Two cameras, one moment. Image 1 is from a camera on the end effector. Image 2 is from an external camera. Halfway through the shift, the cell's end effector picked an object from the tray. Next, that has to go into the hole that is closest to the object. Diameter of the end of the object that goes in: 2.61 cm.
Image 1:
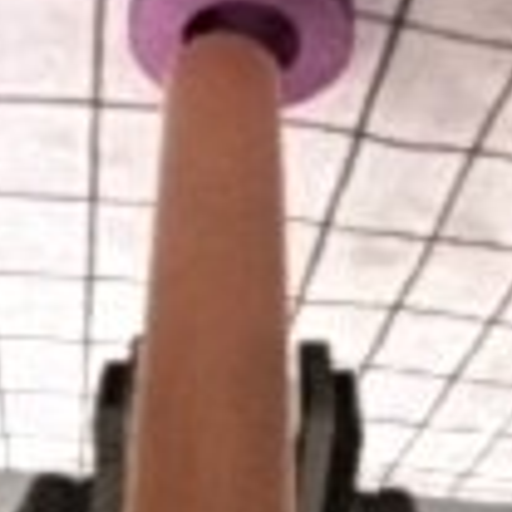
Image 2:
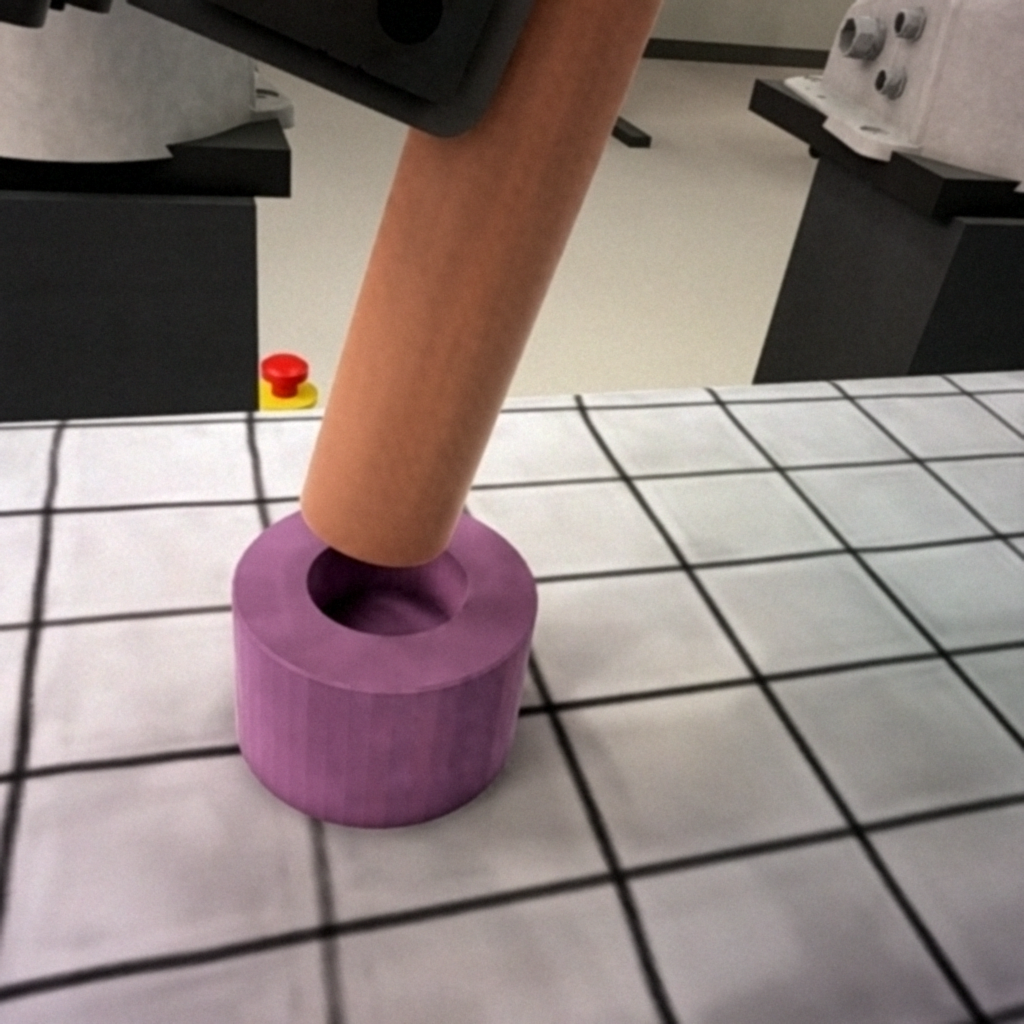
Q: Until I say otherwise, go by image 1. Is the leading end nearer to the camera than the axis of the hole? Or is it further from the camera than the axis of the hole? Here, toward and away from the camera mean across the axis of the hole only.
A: Further

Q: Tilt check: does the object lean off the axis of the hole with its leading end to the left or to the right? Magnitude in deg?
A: 0 degrees

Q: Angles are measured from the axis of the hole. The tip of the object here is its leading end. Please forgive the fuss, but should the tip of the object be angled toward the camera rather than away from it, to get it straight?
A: Yes

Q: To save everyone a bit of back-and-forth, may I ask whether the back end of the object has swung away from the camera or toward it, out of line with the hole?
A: Toward

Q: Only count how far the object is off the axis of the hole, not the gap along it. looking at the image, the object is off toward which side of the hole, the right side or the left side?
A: the left side

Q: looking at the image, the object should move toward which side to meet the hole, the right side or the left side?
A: the right side
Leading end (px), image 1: (222, 76)
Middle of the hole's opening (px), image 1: (240, 42)
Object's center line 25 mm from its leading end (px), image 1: (220, 137)
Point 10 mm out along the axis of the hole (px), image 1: (240, 72)
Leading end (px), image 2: (373, 524)
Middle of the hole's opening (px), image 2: (388, 580)
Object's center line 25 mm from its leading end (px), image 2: (417, 395)
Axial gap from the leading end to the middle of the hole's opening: 9.6 mm
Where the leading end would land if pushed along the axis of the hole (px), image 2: (370, 568)
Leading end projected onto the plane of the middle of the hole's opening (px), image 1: (223, 48)

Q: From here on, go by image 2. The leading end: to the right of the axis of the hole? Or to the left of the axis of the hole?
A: Left

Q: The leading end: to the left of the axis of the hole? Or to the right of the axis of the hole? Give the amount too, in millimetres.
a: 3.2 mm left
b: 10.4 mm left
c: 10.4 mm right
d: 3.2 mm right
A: a

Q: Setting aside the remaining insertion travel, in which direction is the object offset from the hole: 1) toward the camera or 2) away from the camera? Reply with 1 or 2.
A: 2

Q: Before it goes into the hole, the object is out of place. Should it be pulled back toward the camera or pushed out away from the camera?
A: Pulled back
